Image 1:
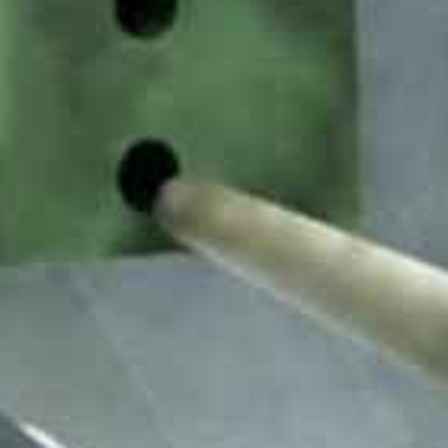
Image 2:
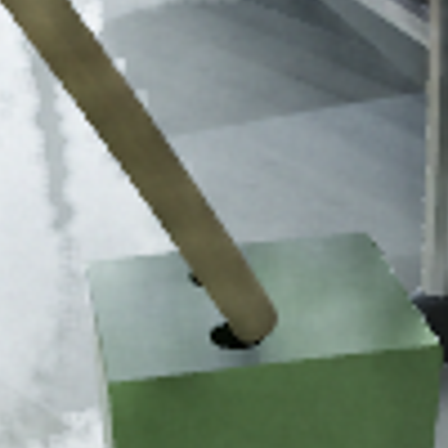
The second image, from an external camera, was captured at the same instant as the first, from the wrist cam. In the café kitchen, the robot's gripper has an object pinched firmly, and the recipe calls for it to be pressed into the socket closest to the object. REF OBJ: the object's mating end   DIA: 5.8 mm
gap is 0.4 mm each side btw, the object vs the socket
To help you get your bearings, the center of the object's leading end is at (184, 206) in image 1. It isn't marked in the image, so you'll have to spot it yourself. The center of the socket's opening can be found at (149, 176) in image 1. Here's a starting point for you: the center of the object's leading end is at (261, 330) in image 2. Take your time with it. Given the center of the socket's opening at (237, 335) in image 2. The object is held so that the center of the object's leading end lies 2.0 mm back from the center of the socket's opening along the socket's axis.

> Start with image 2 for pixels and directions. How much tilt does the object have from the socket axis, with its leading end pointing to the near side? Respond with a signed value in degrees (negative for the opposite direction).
-5
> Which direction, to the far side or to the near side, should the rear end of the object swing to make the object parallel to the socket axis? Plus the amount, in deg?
far side, 5°
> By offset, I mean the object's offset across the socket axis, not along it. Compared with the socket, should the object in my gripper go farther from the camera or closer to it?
It should go farther from the camera.
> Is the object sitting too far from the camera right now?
No
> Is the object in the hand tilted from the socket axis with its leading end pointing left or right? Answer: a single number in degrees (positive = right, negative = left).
26
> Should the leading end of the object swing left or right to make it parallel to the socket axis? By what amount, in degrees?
left, 26°
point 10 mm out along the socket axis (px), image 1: (214, 180)
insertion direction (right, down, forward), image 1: [-0.53, 0.01, 0.85]
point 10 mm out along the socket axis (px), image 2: (234, 260)
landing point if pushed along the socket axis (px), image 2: (261, 344)
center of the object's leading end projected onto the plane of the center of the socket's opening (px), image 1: (172, 205)
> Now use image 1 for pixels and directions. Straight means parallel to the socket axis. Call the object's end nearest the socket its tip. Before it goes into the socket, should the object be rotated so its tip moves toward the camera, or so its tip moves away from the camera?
It should be rotated so its tip moves toward the camera.
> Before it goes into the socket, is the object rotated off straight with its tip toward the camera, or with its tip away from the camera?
It's rotated with its tip away from the camera.
